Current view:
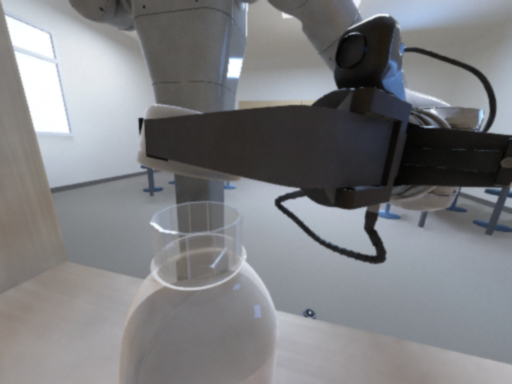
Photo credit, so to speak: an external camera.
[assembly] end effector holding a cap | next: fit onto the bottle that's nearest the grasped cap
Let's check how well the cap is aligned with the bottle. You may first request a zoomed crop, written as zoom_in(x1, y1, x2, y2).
zoom_in(110, 100, 280, 270)
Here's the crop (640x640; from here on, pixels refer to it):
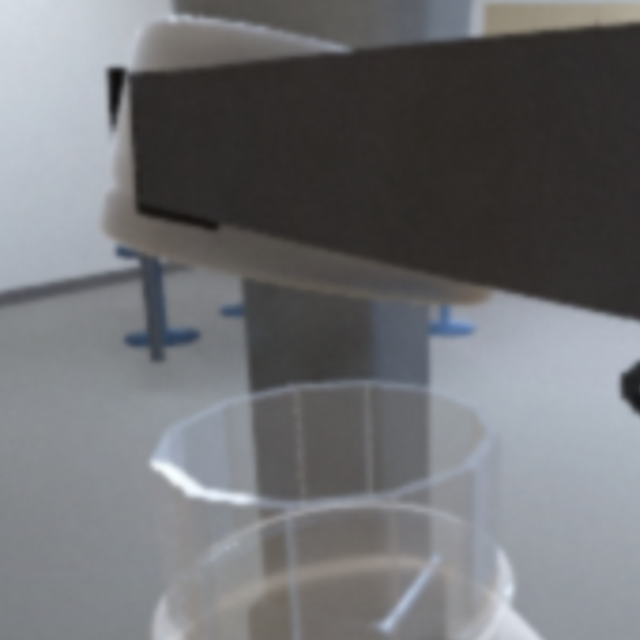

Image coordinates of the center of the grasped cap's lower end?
(313, 266)

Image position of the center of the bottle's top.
(337, 431)

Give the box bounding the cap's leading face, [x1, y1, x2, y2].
[99, 229, 492, 307]

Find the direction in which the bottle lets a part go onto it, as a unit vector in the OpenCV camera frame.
[-0.04, 0.97, 0.26]

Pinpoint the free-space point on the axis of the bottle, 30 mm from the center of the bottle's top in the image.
(324, 142)

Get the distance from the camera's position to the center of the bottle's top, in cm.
8.2 cm

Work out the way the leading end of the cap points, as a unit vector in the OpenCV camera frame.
[-0.20, 0.97, 0.15]

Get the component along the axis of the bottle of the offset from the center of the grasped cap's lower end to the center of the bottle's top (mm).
17

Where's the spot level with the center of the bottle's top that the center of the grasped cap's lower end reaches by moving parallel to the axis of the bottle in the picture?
(320, 406)

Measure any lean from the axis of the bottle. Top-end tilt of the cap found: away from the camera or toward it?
The top end is tilted 3° away from the camera.

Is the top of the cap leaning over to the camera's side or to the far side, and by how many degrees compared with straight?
To the far side, 3 degrees.

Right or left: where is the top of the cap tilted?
right

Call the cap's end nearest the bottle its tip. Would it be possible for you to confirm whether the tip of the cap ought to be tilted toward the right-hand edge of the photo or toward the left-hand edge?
It ought to be tilted toward the right-hand edge.

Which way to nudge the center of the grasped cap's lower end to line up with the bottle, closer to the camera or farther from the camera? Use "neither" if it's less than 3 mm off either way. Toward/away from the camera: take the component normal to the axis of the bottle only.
closer

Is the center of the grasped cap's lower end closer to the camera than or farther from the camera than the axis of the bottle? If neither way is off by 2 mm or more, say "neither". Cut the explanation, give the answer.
farther

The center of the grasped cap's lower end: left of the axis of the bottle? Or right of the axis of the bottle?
left

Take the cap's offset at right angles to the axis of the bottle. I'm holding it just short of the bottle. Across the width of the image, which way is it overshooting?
To the left.
